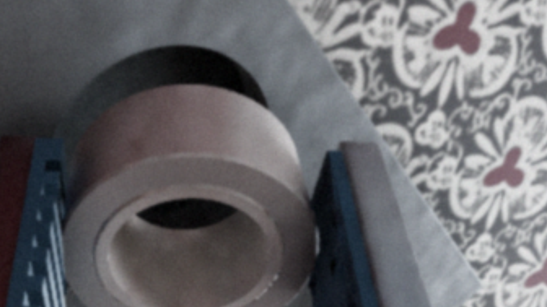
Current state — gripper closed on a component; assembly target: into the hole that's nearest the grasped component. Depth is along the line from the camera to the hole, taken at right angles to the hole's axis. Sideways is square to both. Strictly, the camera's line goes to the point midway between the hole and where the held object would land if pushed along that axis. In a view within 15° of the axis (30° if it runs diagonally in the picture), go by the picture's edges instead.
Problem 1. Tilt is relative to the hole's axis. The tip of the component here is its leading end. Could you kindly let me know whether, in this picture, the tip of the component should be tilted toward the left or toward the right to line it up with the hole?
The tip should be tilted toward the left.
